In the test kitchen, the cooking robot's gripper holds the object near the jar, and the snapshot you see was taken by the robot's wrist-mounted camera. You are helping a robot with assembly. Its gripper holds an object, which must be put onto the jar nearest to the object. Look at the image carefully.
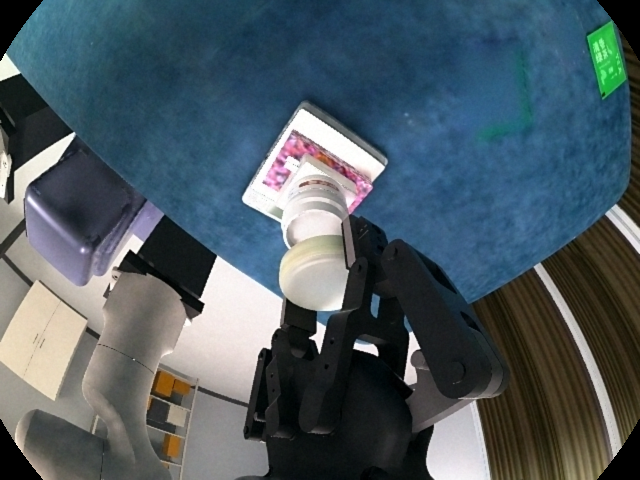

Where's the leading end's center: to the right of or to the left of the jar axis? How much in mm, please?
7 mm right
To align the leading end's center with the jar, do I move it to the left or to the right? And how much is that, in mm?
7 mm left
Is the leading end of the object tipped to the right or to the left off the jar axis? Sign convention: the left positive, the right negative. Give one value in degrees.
3
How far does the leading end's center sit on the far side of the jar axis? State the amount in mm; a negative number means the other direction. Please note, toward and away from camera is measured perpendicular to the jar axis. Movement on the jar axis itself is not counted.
1
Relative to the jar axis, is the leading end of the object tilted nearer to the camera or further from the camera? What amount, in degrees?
2° nearer
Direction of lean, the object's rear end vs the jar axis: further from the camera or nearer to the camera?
further
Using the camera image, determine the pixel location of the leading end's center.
(326, 269)
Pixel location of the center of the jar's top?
(315, 236)
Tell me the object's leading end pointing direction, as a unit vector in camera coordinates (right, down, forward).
[-0.06, -0.68, 0.74]
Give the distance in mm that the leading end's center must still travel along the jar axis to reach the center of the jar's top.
30 mm
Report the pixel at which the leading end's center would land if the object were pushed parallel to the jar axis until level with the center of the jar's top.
(326, 237)
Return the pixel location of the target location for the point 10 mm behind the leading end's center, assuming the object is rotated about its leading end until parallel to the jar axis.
(327, 282)
